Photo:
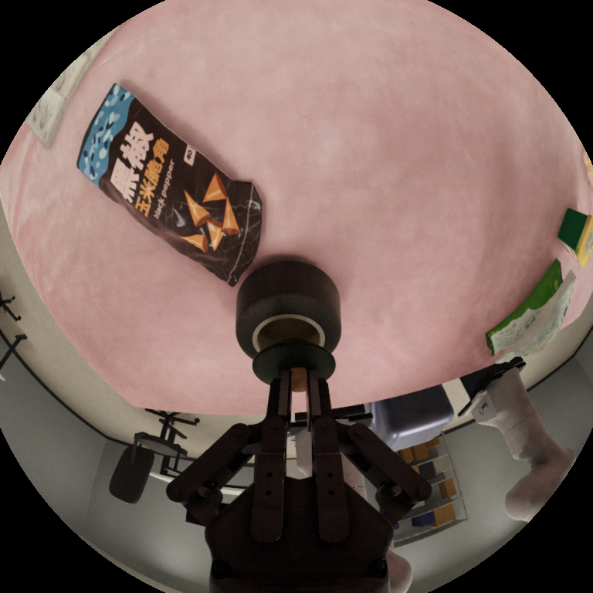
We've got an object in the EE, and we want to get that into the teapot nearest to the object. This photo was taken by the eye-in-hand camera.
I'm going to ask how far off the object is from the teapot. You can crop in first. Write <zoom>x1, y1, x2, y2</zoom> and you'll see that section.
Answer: <zoom>200, 300, 350, 450</zoom>
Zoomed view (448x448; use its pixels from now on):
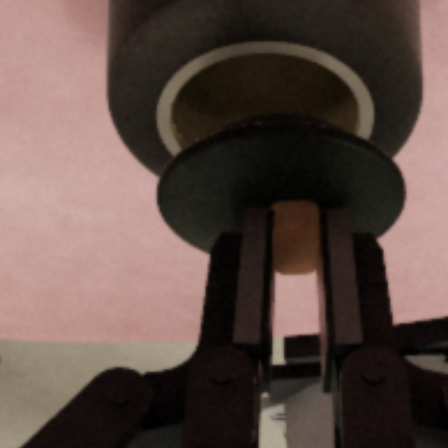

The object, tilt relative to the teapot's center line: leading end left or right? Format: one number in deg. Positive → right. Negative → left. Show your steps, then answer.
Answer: Leading end at (280, 166)
20 mm back along its center line: (281, 233)
If it were straight, that would be at (282, 231)
The difference has a component of 1.1 px left
At about 4.31 px/mm, that's 1.1 / 4.31 = 0.3 mm
Its back end leans asin(0.3 / 20) = 1° that way, so its leading end points right
So: +1
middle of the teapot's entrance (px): (265, 125)
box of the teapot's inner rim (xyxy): [170, 54, 359, 183]
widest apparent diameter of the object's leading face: 166 px
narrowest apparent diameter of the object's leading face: 99 px
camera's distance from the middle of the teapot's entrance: 17.9 cm
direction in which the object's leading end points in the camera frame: [-0.02, -0.62, 0.79]
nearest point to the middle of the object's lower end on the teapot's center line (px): (265, 164)
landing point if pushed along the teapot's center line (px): (279, 126)
